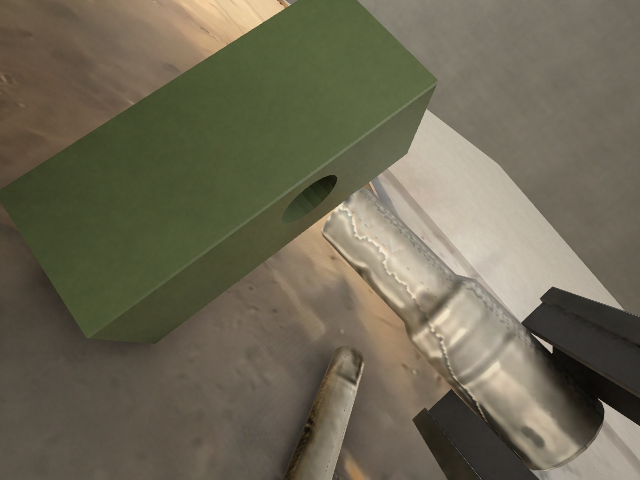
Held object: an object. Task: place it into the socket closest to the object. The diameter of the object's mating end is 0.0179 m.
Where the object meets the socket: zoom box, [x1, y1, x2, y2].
[190, 100, 560, 470]
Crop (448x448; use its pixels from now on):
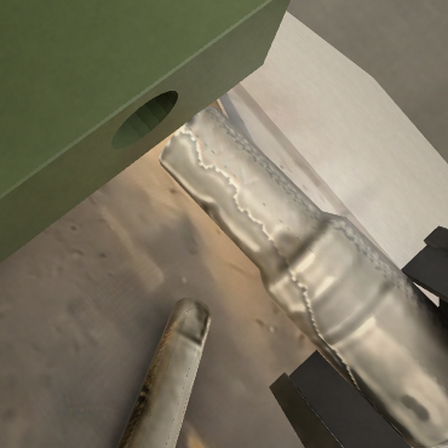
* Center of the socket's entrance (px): [145, 120]
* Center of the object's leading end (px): [186, 134]
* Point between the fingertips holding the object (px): [385, 341]
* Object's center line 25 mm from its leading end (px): [266, 215]
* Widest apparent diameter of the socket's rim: 85 px
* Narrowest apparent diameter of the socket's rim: 25 px
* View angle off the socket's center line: 73°
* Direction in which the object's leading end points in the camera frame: [-0.67, -0.71, 0.21]
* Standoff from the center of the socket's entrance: 0.0085 m
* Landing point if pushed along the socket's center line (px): [163, 106]

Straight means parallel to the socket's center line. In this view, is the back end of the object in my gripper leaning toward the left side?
No

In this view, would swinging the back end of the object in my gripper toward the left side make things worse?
No
